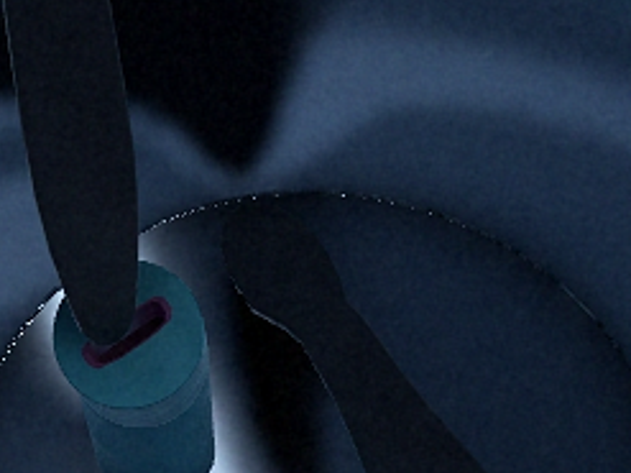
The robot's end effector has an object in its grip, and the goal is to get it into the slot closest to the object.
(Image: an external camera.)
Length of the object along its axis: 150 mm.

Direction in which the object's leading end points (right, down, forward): [0.06, 0.58, 0.81]
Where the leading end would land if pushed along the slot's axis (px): (113, 338)
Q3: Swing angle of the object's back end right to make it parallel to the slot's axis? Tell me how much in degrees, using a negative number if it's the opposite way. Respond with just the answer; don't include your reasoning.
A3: +1
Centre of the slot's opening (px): (127, 333)
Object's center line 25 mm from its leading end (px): (91, 204)
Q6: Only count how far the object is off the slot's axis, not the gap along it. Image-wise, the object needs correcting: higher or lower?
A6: Higher
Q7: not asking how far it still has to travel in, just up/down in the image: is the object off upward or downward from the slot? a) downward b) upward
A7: a
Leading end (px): (111, 335)
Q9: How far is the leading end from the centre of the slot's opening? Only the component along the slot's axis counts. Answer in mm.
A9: Can't tell exactly when looking along the axis: about 0 to 18 mm. A look from the side would settle it.
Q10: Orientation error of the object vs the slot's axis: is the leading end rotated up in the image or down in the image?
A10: Down
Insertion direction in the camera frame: [0.05, 0.13, 0.99]
